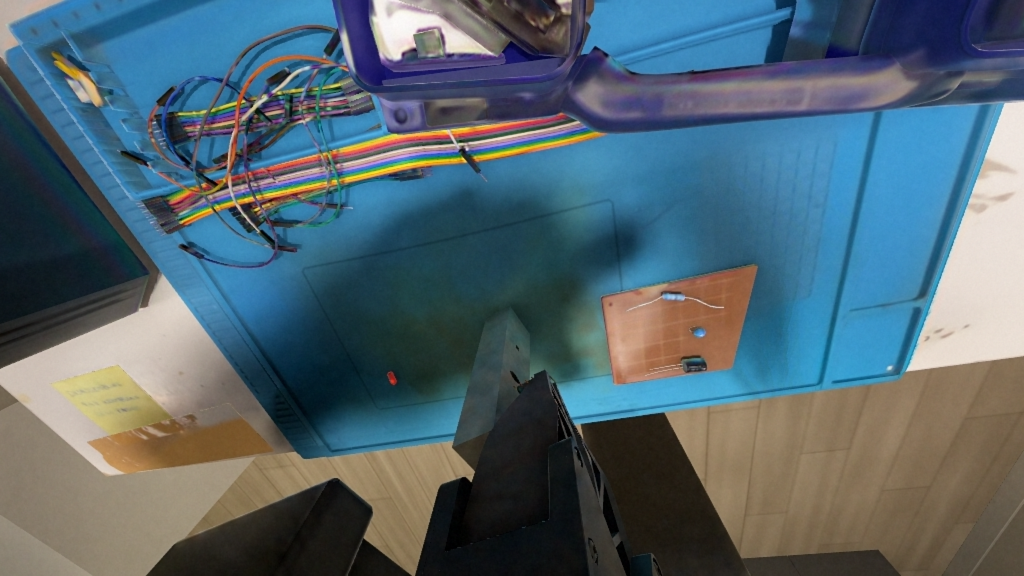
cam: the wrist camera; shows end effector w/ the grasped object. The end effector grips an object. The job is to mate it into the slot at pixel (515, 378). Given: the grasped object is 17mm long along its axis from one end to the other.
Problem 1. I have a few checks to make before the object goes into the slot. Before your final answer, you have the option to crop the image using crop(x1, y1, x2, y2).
crop(480, 350, 580, 450)
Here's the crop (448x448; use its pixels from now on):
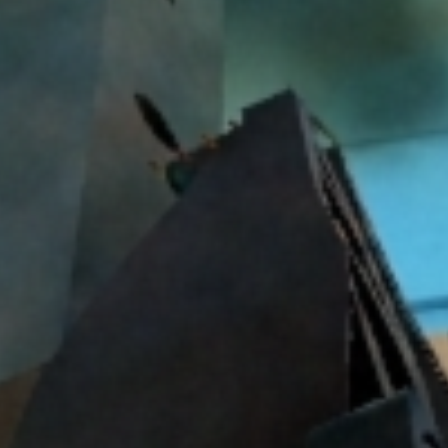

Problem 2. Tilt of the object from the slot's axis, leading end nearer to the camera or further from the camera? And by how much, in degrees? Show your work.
If it were straight, the object would be seen about 67° from end-on
It's seen about 76° from end-on
Its rear end leans 76 - 67 = 9° further from the camera, so its leading end points nearer to the camera
Final answer: nearer, 9°

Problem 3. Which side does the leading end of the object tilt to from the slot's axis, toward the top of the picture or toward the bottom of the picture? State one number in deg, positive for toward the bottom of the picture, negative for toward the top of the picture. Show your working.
Leading end at [168, 191]
10 mm back along its center line: [255, 147]
If it were straight, that would be at [253, 151]
The difference has a component of 3.1 px toward the top of the picture
At about 10.58 px/mm, that's 3.1 / 10.58 = 0.3 mm
Its rear end leans asin(0.3 / 10) = 2° that way, so its leading end points toward the bottom of the picture
Final answer: 2

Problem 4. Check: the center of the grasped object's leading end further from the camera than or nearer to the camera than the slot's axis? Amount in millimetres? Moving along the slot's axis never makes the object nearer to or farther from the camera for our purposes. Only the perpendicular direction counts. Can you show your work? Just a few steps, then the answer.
Leading end at [168, 191], slot at [159, 125]
Gap along the axis ≈ 0.8 mm
Pushed straight in, it lands at [161, 194]
Its miss has a component of 24.7 px nearer to the camera
Scale that way ≈ 3.69 px/mm
Offset = 24.7 / 3.69 = 6.7 mm
Final answer: nearer, 6.7 mm
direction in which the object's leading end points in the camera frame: [-0.87, 0.48, 0.11]
